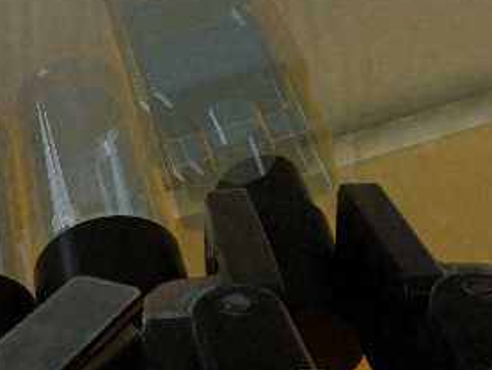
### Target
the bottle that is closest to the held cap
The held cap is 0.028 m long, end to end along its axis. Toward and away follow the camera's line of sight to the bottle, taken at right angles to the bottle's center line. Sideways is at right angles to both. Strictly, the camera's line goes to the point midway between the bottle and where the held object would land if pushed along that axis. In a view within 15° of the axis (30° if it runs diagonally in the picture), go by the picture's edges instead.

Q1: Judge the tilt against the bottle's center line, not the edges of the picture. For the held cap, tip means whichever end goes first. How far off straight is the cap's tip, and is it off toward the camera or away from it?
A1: 3.9°, away from the camera
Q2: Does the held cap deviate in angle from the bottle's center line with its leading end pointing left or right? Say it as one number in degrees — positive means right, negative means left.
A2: 5.5
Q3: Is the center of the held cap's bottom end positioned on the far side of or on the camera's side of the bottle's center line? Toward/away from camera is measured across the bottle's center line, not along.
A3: far side
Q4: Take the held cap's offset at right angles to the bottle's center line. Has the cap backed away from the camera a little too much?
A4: Yes
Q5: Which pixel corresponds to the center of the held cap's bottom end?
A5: (276, 236)
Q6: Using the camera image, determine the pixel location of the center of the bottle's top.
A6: (244, 159)
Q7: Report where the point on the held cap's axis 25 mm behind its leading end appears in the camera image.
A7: (304, 343)
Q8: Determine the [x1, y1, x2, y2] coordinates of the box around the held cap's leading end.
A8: [224, 197, 329, 273]
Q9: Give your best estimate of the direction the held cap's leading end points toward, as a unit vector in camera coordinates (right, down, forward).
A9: [-0.04, -0.61, 0.79]
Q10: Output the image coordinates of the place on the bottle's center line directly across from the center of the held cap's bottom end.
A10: (271, 226)
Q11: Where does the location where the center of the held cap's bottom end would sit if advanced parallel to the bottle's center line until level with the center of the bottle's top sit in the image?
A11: (249, 169)
